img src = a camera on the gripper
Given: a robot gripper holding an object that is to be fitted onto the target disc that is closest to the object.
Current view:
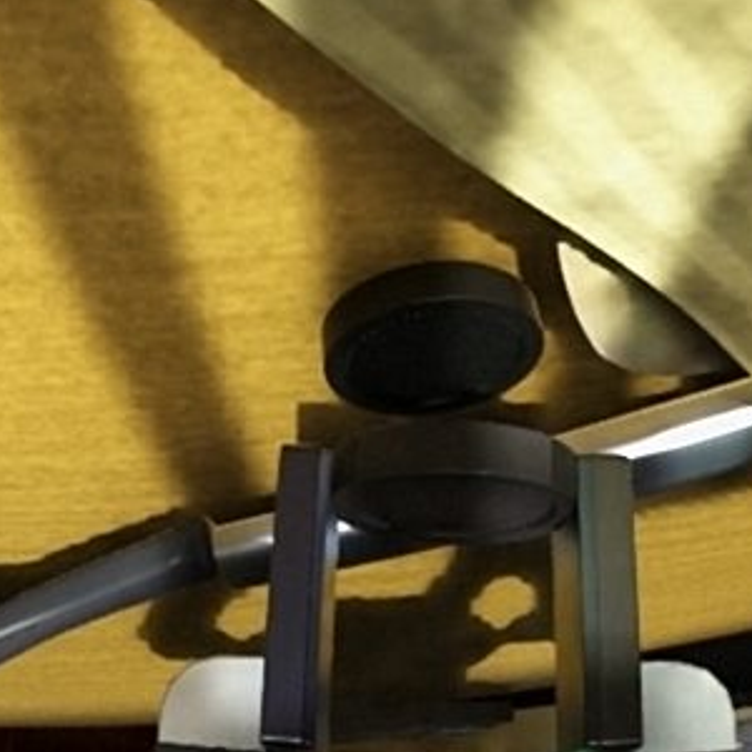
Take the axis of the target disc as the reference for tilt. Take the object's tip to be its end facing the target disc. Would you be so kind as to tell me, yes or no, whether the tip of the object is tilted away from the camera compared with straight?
No
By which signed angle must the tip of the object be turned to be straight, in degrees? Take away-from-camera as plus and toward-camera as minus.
+5°
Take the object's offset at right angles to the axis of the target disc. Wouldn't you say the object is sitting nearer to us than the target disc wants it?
Yes
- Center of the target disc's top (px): [435, 363]
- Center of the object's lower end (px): [454, 465]
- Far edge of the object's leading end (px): [462, 502]
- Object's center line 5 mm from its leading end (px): [454, 502]
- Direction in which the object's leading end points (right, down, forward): [0.01, -0.85, 0.53]
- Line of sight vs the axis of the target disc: 59°
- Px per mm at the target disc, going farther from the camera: 3.6
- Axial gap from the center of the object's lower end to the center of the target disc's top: 19.0 mm
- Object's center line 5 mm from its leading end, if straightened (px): [460, 500]
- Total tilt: 11°
